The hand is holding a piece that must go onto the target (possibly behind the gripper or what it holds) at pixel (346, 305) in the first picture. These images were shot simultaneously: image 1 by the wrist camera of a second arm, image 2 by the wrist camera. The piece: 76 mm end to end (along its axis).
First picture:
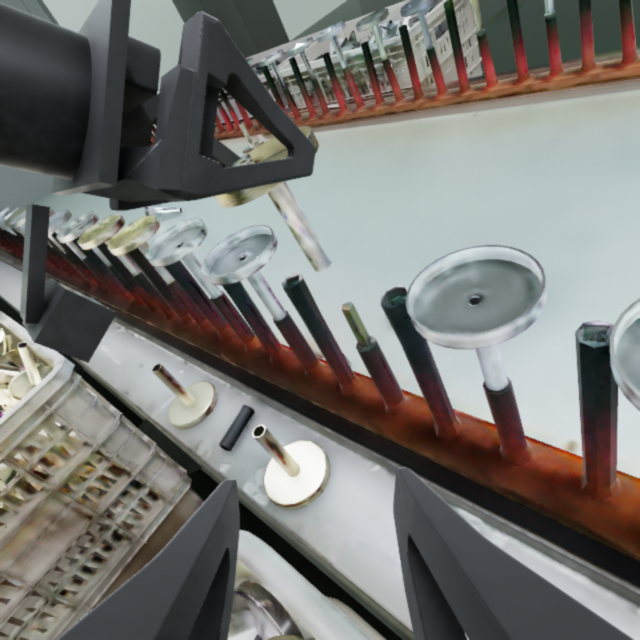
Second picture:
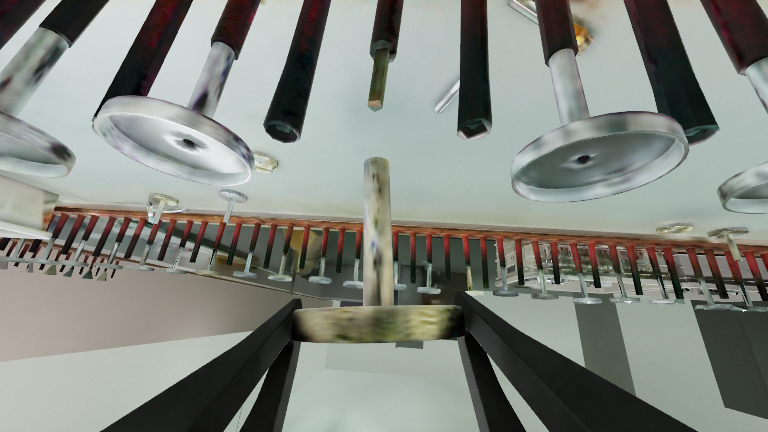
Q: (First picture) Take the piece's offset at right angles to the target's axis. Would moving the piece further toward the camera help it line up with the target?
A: Yes
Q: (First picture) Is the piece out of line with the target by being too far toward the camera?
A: No
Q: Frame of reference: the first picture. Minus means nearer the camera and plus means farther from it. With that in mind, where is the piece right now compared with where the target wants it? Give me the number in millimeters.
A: +3 mm
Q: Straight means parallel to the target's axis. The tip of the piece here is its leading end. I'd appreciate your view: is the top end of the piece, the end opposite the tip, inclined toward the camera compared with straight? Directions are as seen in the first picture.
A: No
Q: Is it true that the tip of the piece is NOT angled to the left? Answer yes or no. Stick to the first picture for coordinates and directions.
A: yes
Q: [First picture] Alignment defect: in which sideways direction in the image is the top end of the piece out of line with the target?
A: Left
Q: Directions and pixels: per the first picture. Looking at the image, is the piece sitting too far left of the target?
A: Yes
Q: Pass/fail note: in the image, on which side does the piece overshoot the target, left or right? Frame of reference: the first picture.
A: Left
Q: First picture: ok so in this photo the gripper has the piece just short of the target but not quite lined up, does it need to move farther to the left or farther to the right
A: farther to the right
